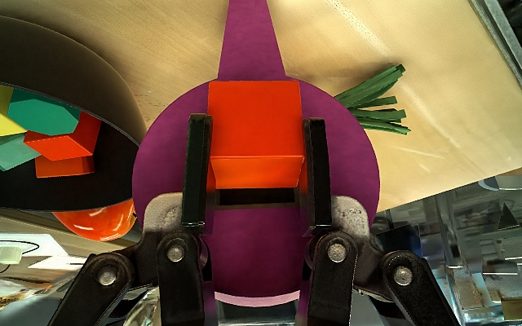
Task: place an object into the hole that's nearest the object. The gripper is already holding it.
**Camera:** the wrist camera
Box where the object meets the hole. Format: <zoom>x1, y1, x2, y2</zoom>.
<zoom>170, 90, 310, 230</zoom>
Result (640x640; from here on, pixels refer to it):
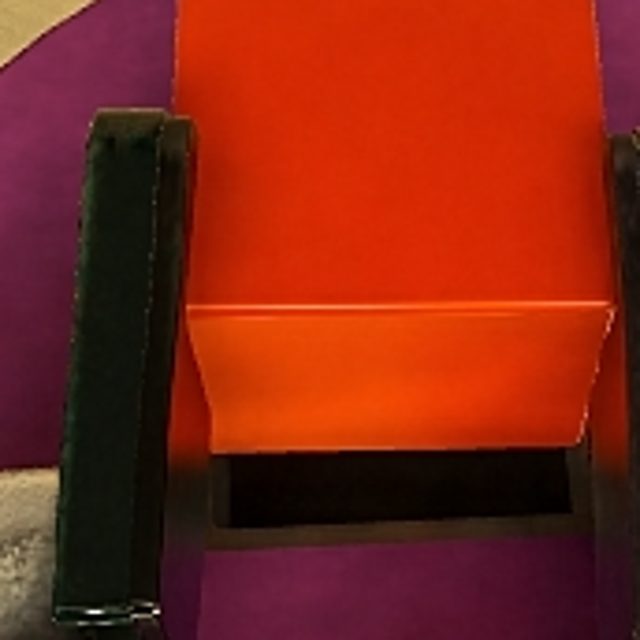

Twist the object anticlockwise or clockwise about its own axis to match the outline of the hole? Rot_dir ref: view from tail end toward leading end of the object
Anticlockwise

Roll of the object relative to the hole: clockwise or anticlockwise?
Clockwise

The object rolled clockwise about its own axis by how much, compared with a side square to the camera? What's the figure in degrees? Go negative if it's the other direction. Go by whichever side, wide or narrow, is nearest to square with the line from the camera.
-1

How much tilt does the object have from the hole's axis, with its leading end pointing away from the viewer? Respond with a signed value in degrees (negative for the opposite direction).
+1

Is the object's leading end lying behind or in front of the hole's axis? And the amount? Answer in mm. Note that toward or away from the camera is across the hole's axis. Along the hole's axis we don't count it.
Behind, 2 mm

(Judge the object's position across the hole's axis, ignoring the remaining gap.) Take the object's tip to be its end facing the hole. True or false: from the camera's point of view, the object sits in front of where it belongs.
False

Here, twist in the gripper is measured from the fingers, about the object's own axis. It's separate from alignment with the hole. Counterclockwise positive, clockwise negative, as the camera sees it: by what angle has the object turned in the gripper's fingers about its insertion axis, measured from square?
2°

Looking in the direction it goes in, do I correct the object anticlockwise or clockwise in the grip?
clockwise

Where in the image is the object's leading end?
[388, 290]

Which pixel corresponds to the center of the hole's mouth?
[395, 353]

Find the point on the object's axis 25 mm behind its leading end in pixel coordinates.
[389, 138]

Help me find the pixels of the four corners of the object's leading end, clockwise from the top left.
[212, 143], [558, 139], [581, 450], [201, 457]

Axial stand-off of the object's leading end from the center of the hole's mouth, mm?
9 mm

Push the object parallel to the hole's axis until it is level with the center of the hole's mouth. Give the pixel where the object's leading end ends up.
[389, 336]

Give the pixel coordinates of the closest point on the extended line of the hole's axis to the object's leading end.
[395, 308]
